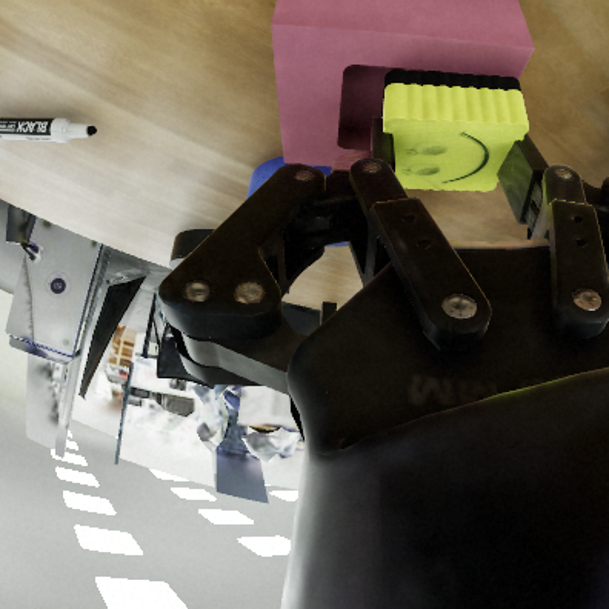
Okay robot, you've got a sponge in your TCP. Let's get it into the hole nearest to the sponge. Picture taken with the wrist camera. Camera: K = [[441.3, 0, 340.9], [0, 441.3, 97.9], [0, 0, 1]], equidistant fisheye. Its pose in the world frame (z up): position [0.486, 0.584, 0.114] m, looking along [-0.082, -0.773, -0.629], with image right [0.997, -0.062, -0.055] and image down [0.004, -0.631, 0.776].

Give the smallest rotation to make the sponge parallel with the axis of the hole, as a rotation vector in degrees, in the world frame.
[0, 1, 0]
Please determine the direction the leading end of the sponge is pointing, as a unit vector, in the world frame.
[0.02, 0.01, -1.00]
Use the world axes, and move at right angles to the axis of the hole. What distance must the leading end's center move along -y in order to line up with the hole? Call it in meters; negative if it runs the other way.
+0.0034
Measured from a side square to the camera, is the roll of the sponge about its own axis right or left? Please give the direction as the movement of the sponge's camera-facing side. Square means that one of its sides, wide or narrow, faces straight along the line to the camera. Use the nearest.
Right
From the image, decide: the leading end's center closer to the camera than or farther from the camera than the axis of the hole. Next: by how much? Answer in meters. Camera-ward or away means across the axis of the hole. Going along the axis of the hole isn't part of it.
0.0014 m closer
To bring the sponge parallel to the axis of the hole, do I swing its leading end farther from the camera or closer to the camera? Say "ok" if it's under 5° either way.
ok
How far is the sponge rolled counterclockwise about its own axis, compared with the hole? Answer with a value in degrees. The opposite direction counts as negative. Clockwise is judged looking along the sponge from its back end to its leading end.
+4
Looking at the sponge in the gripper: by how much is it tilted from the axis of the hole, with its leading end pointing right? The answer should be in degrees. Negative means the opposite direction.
+1
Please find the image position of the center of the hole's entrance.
(408, 116)
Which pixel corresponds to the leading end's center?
(444, 114)
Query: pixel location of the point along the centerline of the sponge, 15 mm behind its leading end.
(446, 145)
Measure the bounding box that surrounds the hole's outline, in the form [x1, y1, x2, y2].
[336, 63, 494, 156]
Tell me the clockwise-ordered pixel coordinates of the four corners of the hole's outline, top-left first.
(343, 63), (494, 76), (456, 156), (336, 148)
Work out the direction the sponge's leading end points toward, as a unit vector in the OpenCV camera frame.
[0.08, -0.78, 0.62]
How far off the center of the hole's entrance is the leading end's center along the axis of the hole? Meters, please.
0.0014 m
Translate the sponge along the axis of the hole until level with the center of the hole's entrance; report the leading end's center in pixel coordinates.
(443, 111)
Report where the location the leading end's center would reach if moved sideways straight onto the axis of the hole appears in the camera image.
(408, 119)
